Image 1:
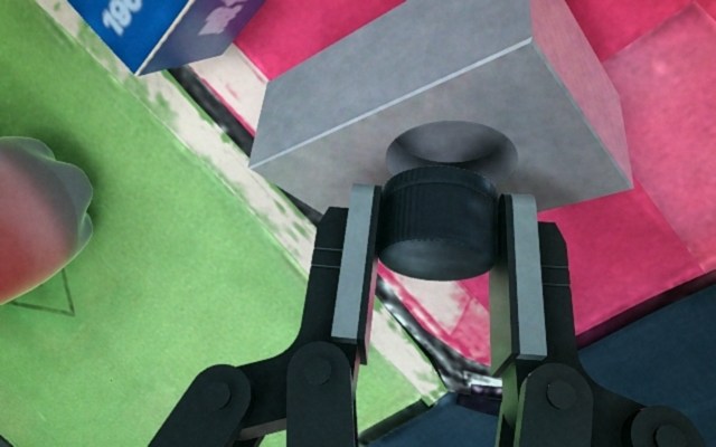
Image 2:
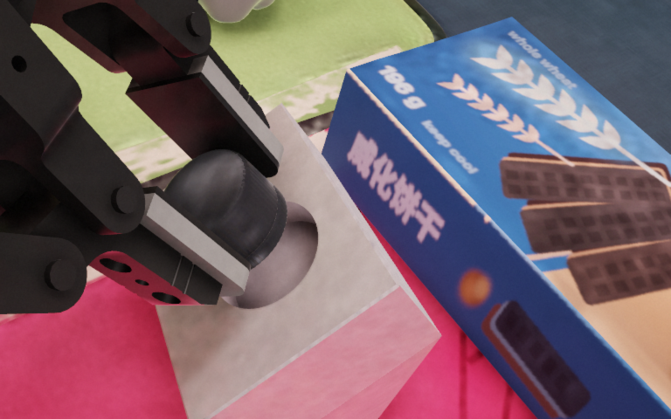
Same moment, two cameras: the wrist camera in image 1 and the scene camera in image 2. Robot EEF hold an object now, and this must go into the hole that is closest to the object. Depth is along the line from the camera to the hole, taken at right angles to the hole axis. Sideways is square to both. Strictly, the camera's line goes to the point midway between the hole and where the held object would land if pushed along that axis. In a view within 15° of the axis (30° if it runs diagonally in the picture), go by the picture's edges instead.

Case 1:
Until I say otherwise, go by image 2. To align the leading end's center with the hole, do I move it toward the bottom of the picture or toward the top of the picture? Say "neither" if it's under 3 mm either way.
neither

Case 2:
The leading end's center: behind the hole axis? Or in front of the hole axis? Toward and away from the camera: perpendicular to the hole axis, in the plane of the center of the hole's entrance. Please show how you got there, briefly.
Image 2: leading end at (242, 230), hole at (263, 252)
Image 1: leading end at (439, 194), hole at (450, 162)
Let g be the gap along the axis, d the offset away from image 2's camera, and s the offset downward in image 2
s ≈ -0.5 mm
In image 2 it looks 7.9 mm out along the axis: 0.69 g + 0.72 d = 7.9
In image 1 it looks -2.5 mm across the axis (right is positive): -0.67 d + 0.75 s = -2.5
Solving: g = 8.1 mm, d = 3.2 mm
=> Behind

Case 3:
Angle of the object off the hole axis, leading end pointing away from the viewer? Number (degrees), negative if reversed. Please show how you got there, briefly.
If it were straight, the object would be seen about 47° from end-on
It's seen about 49° from end-on
Its rear end leans 49 - 47 = 2° away from the viewer, so its leading end points toward the viewer
=> -2

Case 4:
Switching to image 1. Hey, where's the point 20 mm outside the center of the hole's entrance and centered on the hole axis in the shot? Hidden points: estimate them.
(448, 233)

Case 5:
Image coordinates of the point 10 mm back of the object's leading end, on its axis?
(437, 231)

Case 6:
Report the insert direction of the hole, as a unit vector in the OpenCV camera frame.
[0.10, -0.88, 0.46]

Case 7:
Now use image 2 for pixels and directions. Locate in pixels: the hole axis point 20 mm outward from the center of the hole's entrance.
(221, 214)

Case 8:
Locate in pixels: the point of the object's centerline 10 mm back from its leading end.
(219, 211)

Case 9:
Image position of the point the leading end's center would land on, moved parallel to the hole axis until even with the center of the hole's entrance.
(258, 245)

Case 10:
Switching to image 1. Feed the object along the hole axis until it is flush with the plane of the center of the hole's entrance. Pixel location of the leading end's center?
(440, 166)

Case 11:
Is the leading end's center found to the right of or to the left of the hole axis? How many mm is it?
2.4 mm left
